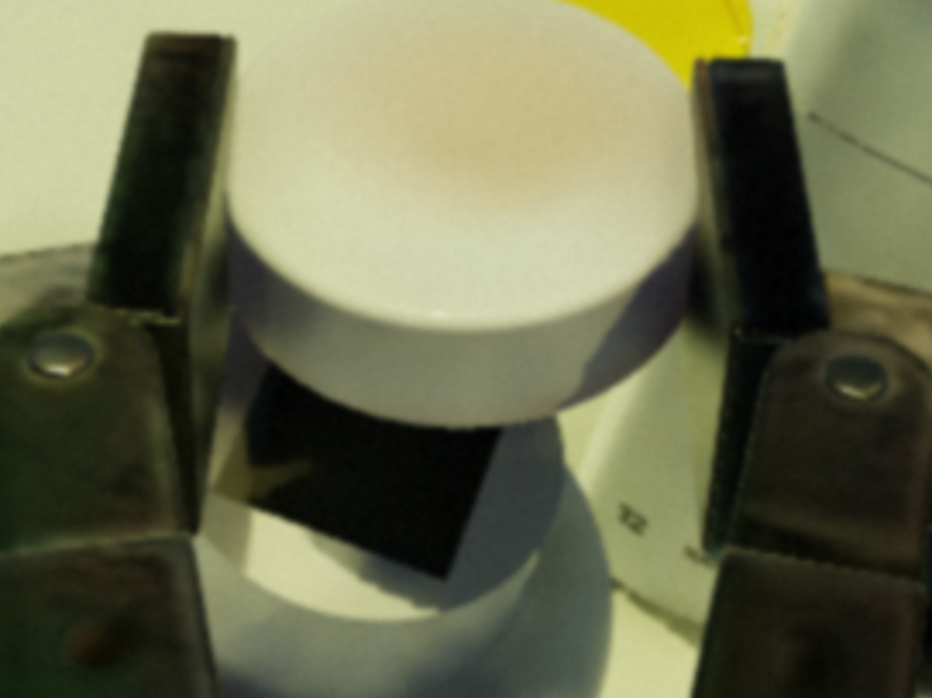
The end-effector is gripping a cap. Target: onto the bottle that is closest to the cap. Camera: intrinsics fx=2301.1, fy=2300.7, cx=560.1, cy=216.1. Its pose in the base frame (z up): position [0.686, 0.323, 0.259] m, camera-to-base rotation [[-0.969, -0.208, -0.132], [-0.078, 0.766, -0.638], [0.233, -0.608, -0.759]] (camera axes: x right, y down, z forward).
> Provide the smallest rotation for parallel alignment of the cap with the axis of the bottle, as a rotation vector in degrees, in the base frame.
[-5, -11, 0]
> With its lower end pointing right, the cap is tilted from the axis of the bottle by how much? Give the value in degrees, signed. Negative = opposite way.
12
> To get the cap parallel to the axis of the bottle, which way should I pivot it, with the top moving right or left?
right
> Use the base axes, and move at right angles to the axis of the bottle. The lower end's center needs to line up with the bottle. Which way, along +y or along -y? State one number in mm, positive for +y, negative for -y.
9.4
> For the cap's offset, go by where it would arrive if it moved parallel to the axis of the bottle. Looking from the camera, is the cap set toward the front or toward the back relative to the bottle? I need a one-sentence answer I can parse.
It is set toward the back.
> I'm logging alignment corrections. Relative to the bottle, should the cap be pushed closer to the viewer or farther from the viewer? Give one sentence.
It should be pushed closer to the viewer.
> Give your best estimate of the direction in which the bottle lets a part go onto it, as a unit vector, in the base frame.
[0.00, 0.00, -1.00]
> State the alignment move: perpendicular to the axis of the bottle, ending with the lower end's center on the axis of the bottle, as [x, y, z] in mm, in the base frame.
[3.6, 9.4, 0.0]
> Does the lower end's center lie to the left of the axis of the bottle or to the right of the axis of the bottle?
right
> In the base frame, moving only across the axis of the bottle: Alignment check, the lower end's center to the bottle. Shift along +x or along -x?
+x
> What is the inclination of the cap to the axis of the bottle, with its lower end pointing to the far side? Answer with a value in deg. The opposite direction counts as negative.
-4
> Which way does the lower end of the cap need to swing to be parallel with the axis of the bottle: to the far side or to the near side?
far side
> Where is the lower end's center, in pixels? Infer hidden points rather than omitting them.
(461, 245)
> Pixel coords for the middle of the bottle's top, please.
(369, 438)
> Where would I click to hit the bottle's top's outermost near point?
(312, 609)
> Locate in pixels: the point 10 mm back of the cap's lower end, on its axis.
(462, 159)
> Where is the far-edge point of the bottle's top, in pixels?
(419, 286)
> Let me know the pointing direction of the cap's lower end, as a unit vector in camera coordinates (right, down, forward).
[-0.04, 0.70, 0.71]
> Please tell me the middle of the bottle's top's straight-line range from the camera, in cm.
20.0 cm
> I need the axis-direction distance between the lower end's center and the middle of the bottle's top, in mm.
16.9 mm
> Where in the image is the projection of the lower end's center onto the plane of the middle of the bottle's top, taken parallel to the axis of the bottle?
(422, 359)
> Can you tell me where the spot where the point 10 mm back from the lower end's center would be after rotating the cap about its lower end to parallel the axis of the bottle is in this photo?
(486, 170)
